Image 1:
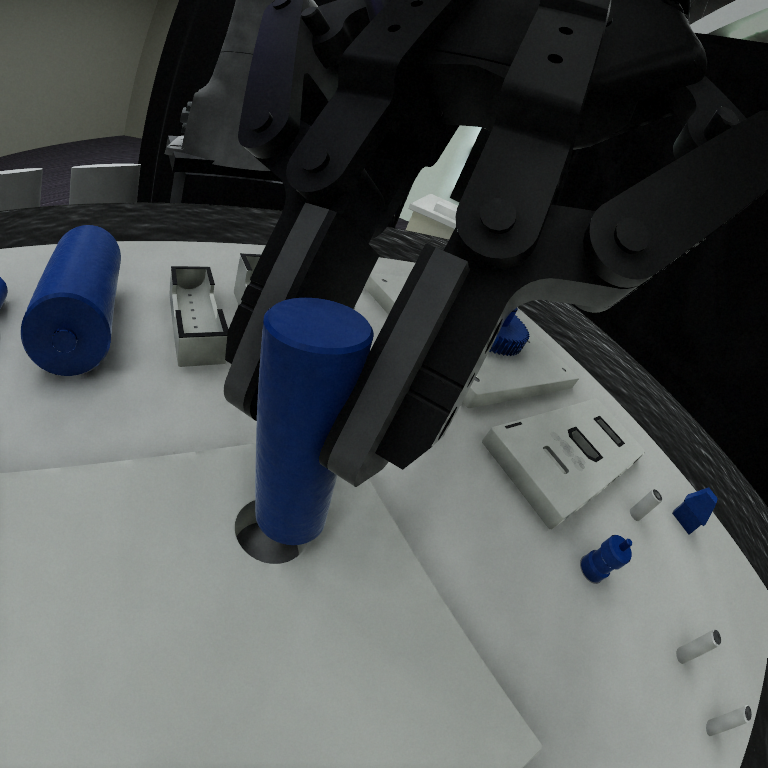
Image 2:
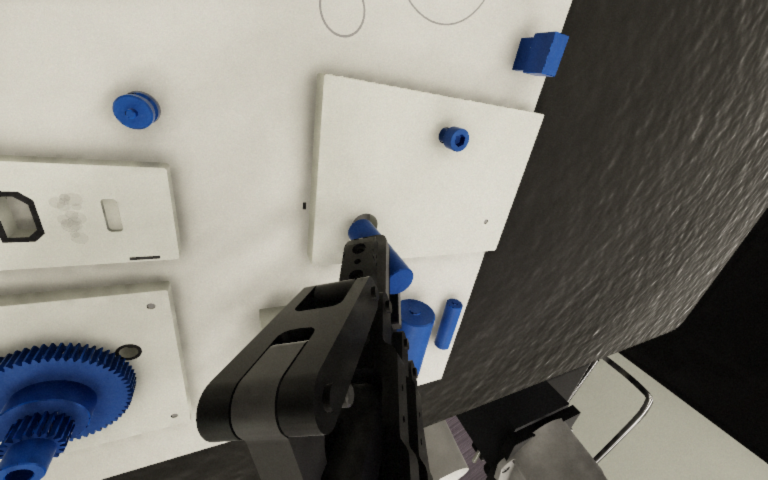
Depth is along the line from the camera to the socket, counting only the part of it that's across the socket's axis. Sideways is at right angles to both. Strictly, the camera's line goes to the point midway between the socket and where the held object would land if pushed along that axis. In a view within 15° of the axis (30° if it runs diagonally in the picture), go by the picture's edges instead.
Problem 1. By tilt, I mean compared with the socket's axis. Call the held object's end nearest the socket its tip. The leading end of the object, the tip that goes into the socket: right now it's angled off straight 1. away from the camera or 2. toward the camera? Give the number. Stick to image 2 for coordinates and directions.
2

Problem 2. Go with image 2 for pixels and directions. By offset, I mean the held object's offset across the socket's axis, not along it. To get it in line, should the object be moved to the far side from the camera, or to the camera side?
To the far side from the camera, 2.5 mm.

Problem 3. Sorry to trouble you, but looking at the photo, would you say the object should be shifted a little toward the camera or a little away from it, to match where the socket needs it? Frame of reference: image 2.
away

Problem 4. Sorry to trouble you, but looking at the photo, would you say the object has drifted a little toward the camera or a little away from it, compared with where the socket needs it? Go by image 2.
toward

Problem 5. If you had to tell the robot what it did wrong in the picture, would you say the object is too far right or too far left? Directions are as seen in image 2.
I'd say it's too far left.
